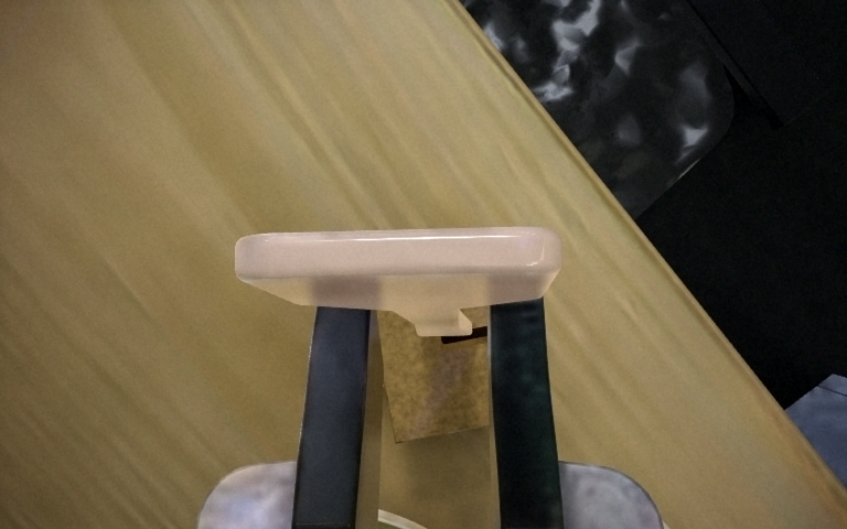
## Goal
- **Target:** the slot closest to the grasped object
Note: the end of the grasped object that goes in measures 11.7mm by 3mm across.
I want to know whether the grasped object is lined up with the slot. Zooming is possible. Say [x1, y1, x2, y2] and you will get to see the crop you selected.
[340, 230, 540, 430]
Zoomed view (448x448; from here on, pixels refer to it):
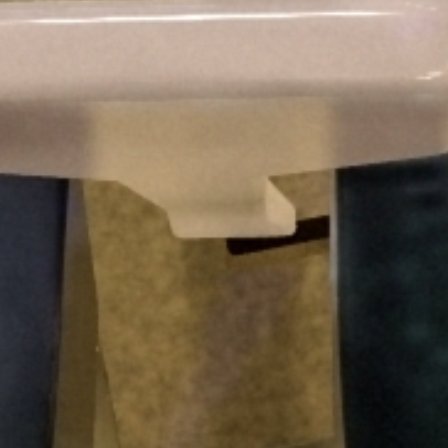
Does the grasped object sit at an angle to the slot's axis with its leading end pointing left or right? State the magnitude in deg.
Right, 0.9 degrees
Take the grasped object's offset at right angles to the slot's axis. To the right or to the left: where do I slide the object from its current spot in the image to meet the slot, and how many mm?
To the right, 5 mm
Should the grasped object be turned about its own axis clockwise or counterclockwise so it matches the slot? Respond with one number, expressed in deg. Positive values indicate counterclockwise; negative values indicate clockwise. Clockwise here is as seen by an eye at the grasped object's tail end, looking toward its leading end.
9.7
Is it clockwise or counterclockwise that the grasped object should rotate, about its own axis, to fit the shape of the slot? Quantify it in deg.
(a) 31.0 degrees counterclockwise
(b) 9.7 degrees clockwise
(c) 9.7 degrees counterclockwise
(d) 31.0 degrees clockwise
c
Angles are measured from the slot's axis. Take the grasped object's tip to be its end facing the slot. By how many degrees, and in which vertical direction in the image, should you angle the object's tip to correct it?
6.2° up
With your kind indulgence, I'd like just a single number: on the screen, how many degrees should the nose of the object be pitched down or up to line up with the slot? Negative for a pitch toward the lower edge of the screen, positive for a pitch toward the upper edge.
+6.2°
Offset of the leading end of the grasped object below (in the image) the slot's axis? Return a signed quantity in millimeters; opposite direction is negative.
-2
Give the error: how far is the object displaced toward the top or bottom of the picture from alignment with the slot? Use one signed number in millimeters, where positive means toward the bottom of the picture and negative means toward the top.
-2 mm
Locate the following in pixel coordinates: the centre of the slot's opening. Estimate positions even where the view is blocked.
[286, 242]
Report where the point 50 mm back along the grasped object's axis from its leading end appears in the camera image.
[219, 198]
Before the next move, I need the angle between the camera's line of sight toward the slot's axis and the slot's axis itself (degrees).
4.9 degrees
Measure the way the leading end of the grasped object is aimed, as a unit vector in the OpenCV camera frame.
[0.04, 0.10, 0.99]
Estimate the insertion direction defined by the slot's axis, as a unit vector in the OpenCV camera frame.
[0.03, -0.01, 1.00]
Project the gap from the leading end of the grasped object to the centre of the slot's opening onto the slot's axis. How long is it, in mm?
Hard to tell when looking along the axis: probably 0 to 19 mm. A side view would settle it.
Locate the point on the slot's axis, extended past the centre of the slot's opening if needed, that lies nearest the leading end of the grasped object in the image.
[286, 246]
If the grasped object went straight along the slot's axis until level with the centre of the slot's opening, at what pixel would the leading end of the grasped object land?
[234, 218]
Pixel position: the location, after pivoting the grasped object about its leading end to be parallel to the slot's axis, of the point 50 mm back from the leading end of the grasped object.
[229, 272]
